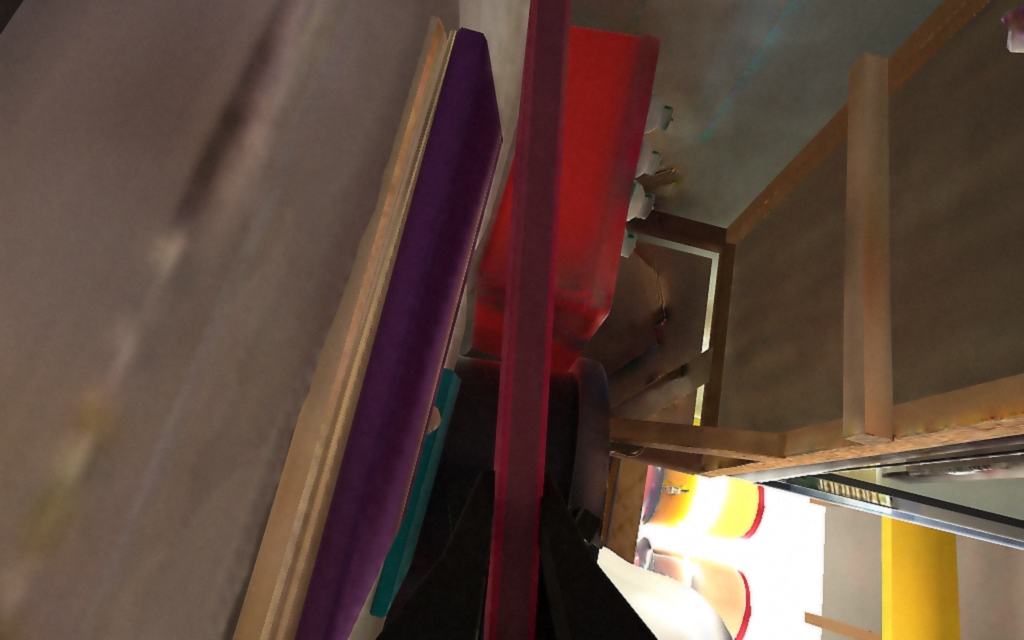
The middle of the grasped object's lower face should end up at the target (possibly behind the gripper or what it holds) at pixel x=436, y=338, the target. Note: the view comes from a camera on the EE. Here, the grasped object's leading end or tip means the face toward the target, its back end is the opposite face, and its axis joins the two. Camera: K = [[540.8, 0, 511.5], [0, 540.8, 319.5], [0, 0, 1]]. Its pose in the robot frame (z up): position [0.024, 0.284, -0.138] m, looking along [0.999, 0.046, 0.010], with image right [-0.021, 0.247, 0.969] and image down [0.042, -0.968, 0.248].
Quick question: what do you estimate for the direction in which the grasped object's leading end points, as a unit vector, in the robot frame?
[-0.01, -0.18, -0.98]

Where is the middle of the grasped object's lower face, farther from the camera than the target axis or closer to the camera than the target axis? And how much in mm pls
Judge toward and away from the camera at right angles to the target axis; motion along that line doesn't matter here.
Unclear from this view: probably between 43.0 mm closer and 27.0 mm closer. I'd look again from closer, or from another side.

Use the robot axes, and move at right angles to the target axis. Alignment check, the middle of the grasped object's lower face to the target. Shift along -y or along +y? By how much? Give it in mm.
0.4 mm +y

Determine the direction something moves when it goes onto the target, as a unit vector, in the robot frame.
[0.00, 0.00, -1.00]

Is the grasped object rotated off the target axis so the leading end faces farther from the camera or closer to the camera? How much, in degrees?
0°

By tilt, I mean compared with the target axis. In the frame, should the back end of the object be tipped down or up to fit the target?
down

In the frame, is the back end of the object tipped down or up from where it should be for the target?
up

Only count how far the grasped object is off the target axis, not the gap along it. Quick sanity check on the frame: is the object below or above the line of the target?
Below
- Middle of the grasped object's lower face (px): (503, 359)
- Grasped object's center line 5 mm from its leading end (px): (517, 360)
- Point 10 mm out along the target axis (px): (460, 344)
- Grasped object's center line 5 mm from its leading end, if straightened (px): (516, 362)
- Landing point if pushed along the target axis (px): (425, 339)
